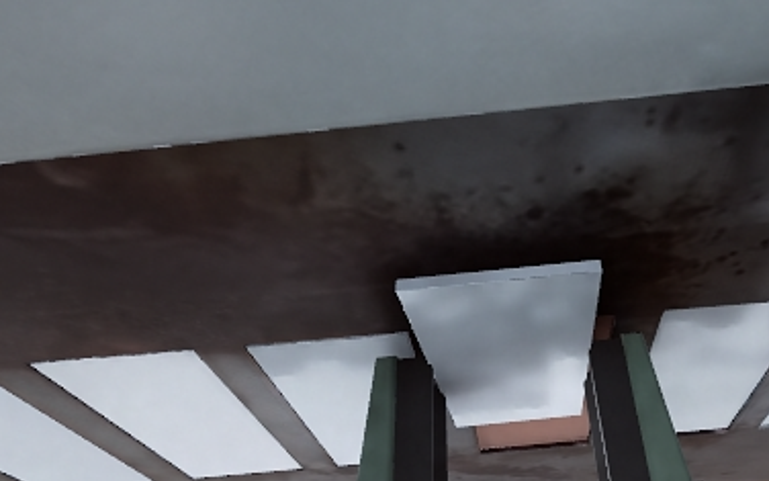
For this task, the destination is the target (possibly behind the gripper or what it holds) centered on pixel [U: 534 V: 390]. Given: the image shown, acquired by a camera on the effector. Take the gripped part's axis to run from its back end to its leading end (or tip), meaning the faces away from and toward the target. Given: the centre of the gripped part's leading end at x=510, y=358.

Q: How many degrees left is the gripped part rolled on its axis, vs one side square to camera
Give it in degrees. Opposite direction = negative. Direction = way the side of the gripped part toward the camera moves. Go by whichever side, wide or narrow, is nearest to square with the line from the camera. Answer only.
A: 1
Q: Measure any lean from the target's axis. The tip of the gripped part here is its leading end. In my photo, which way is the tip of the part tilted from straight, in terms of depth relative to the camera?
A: Toward the camera
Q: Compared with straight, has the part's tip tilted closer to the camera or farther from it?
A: Closer to the camera.
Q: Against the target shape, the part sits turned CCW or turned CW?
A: CCW
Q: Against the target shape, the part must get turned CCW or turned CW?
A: CW
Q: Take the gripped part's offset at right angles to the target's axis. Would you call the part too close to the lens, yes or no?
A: Yes
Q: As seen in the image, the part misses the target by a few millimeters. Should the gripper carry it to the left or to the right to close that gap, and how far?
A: To the right, 5 mm
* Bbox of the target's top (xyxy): [453, 306, 615, 448]
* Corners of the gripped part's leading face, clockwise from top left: x=396, y=280, x=599, y=259, x=580, y=406, x=456, y=419
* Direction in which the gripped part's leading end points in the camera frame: [-0.09, -0.85, 0.52]
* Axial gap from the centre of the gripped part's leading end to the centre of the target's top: 6 mm
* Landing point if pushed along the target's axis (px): x=508, y=337
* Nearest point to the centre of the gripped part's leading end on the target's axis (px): x=536, y=410
